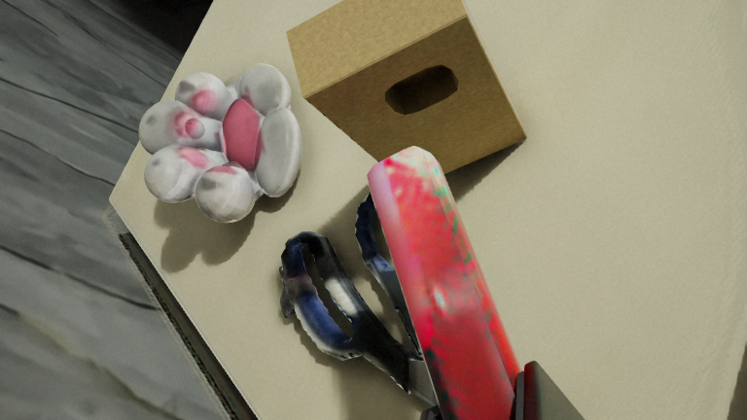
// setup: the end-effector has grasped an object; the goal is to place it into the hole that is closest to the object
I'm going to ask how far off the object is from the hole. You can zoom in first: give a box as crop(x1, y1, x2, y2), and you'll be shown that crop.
crop(210, 0, 620, 410)
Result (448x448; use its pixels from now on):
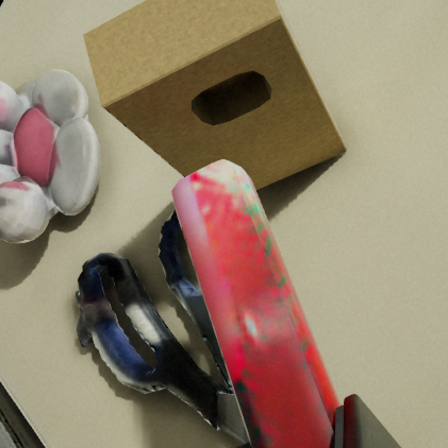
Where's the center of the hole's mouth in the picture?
[231, 99]
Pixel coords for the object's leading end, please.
[208, 177]
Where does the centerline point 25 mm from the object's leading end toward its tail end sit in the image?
[234, 252]
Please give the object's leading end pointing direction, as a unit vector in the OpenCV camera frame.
[-0.26, -0.83, 0.49]
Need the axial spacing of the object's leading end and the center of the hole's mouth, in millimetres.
21.0
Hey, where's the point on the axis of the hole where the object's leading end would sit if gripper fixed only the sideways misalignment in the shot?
[253, 160]
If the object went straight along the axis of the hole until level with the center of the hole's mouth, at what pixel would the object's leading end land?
[188, 117]
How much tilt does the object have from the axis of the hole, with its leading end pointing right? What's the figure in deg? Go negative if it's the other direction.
-2
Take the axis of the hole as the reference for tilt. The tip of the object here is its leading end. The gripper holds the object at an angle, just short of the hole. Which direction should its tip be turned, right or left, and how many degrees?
Right, 2 degrees
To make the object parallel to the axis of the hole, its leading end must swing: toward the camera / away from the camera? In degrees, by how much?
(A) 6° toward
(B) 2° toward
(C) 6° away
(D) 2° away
A
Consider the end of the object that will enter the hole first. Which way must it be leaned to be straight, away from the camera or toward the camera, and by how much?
Toward the camera, 6°
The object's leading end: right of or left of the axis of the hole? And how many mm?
13.6 mm left
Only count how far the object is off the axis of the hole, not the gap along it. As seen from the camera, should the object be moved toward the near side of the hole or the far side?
near
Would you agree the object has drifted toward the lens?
No
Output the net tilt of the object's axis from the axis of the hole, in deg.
6
